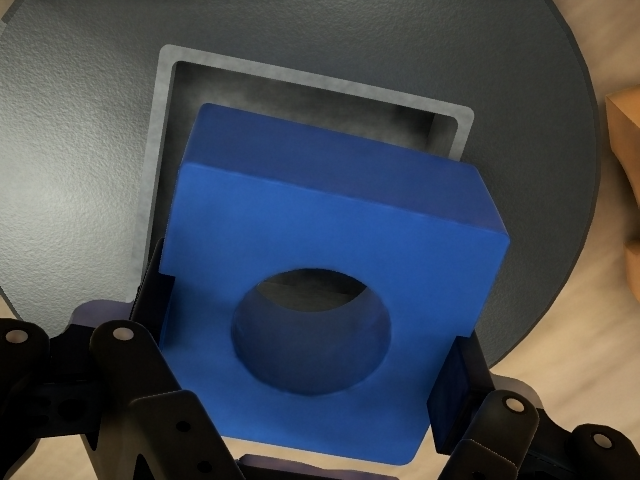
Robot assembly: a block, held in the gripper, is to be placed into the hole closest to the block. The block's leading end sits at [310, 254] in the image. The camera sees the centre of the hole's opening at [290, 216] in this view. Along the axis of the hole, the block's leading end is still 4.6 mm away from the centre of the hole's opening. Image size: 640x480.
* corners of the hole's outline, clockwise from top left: [172, 57], [462, 117], [383, 341], [136, 305]
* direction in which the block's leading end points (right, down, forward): [-0.01, -0.50, 0.87]
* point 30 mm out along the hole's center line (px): [294, 276]
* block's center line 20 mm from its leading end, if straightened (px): [314, 295]
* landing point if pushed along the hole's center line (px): [309, 246]
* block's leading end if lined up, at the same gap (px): [291, 225]
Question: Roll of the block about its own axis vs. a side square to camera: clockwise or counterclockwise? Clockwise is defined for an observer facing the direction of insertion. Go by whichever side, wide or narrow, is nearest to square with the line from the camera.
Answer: clockwise
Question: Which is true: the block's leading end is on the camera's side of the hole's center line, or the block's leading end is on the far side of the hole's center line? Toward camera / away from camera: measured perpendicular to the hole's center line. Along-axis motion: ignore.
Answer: far side
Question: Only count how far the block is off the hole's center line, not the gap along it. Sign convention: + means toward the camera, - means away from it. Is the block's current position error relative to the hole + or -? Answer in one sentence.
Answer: The error is -.
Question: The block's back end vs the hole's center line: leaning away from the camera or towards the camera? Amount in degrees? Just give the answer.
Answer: 1.7° towards
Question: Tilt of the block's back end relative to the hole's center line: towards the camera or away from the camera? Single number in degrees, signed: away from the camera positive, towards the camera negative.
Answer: -1.7
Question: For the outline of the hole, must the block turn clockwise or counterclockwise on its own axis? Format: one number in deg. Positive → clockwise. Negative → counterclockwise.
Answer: -0.8
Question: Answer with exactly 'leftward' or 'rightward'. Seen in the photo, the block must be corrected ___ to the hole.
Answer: leftward
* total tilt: 3.3°
